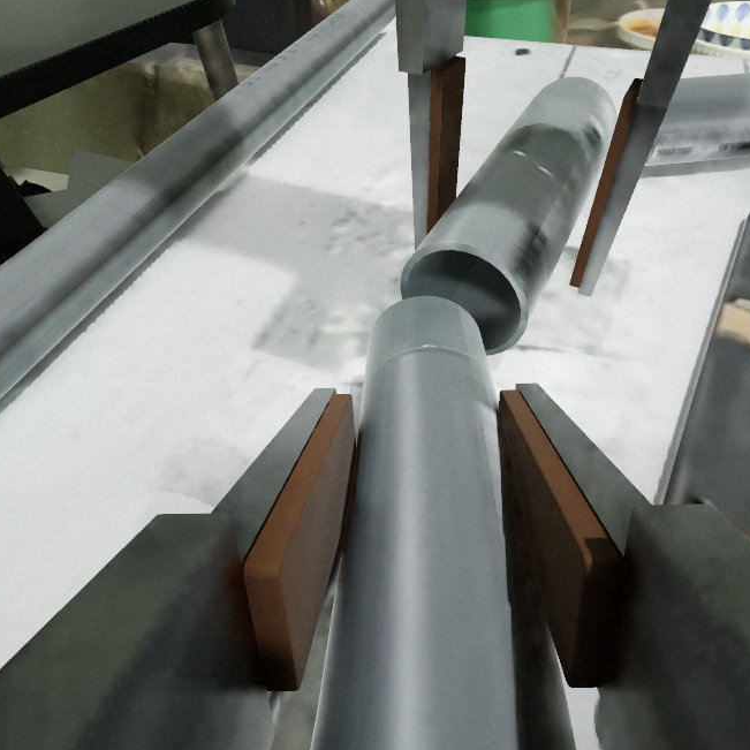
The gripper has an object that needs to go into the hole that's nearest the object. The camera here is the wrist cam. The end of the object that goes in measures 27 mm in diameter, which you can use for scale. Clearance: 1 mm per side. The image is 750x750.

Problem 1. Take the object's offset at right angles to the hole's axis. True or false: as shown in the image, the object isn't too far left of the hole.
False
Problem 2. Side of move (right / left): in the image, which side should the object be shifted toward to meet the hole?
Right
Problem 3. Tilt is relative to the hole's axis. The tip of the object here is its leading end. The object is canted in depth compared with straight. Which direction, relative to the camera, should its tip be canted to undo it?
Toward the camera
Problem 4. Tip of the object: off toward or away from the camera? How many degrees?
Away, 24°
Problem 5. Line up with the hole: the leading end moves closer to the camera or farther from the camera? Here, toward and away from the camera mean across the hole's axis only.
closer
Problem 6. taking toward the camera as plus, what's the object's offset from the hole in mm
-5 mm
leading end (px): (425, 349)
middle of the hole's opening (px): (461, 303)
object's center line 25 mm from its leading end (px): (426, 415)
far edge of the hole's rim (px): (440, 338)
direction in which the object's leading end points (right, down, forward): [0.01, -0.63, 0.77]
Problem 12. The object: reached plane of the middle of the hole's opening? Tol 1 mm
no
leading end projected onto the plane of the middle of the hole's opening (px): (447, 313)
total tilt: 29°
